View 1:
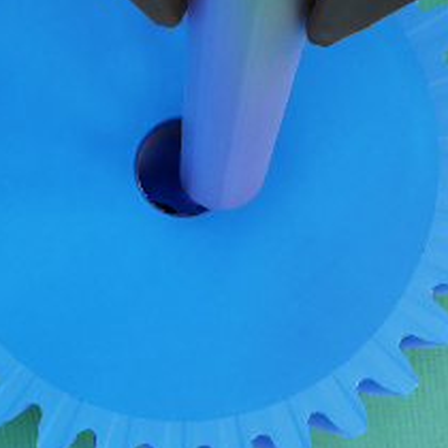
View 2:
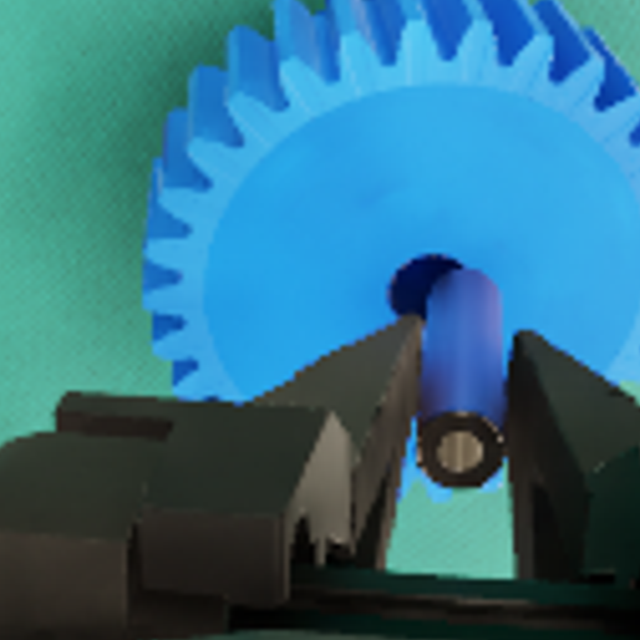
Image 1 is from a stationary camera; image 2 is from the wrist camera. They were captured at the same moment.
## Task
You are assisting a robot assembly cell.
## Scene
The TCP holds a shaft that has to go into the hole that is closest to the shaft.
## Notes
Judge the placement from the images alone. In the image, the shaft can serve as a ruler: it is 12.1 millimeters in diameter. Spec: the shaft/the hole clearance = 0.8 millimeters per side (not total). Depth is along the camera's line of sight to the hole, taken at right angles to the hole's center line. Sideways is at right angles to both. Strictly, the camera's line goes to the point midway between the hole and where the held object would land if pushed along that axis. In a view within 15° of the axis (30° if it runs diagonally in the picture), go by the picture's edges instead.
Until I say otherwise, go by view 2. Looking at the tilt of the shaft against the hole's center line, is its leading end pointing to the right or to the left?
right
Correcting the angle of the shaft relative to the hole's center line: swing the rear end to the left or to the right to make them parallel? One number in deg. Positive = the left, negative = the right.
-7
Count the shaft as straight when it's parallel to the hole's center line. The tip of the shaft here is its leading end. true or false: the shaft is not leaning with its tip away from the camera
false
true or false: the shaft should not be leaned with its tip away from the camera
true
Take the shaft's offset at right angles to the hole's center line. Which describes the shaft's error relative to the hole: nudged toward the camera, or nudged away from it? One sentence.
It's nudged away from the camera.
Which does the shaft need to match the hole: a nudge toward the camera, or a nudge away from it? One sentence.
It needs a nudge toward the camera.
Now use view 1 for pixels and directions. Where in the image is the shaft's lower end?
x=222, y=173
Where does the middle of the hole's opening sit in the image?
x=183, y=166
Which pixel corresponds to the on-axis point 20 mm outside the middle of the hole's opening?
x=209, y=112
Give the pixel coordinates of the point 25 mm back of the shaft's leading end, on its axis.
x=243, y=44
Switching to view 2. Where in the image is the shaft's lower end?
x=464, y=300
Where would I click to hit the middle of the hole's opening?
x=430, y=292
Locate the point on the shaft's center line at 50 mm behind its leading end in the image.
x=460, y=439
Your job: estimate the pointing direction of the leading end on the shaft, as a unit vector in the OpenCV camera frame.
[0.05, -0.45, 0.89]
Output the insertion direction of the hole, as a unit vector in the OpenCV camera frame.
[-0.13, -0.61, 0.78]
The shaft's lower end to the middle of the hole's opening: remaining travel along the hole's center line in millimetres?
3.0 mm
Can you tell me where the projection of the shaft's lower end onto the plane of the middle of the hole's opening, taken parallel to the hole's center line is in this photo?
x=461, y=291
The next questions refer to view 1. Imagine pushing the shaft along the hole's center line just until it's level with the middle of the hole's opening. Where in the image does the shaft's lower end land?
x=217, y=179
